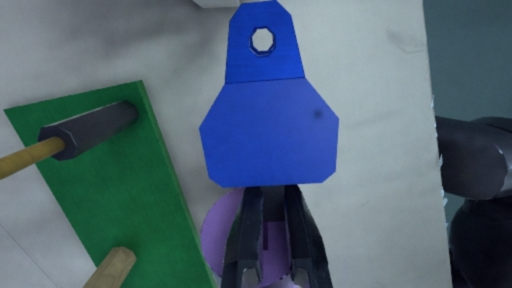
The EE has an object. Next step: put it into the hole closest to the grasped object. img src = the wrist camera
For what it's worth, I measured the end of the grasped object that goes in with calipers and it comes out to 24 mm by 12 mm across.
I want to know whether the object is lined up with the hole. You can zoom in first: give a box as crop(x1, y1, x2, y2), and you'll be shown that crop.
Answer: crop(130, 58, 360, 288)
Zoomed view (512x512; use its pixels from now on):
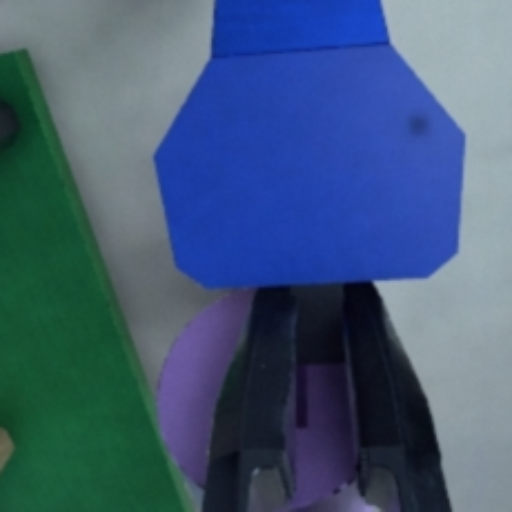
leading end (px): [320, 331]
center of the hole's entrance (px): [276, 375]
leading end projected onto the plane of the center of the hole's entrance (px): [321, 346]
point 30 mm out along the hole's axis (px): [263, 304]

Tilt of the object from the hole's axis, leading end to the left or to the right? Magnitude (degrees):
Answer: 1° left
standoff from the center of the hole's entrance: 6.8 mm
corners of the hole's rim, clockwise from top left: [249, 330], [305, 328], [307, 428], [242, 429]
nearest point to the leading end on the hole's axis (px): [273, 361]
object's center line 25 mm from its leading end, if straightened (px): [315, 268]

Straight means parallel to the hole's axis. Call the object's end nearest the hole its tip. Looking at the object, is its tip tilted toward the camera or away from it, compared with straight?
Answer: toward

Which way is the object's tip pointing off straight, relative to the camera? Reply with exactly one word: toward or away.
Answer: toward

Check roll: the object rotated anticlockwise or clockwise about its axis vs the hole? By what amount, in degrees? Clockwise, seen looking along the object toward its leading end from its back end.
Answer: 0°
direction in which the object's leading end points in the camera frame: [0.09, 0.90, 0.43]
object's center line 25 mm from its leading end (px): [314, 249]

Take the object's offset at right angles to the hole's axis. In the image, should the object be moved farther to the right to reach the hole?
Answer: No

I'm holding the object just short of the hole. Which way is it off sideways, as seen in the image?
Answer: Right.

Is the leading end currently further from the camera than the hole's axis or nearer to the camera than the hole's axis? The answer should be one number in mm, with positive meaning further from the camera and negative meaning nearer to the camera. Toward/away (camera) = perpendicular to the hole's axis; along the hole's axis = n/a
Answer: 6.9

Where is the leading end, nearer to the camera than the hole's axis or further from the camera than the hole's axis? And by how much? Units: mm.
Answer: 6.9 mm further
